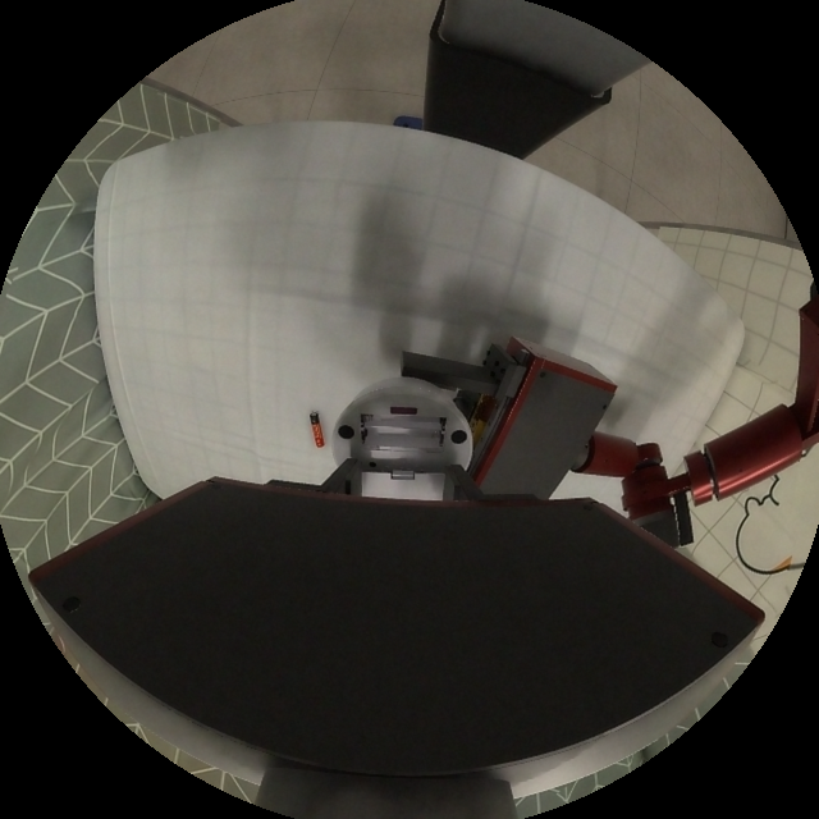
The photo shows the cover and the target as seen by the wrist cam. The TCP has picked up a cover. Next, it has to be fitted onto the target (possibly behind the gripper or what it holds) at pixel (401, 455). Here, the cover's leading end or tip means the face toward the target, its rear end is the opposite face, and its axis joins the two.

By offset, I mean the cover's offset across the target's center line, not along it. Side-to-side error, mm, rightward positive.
2 mm
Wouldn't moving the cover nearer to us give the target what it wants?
Yes
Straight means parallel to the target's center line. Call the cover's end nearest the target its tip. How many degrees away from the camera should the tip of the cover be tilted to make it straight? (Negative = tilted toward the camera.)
-12°
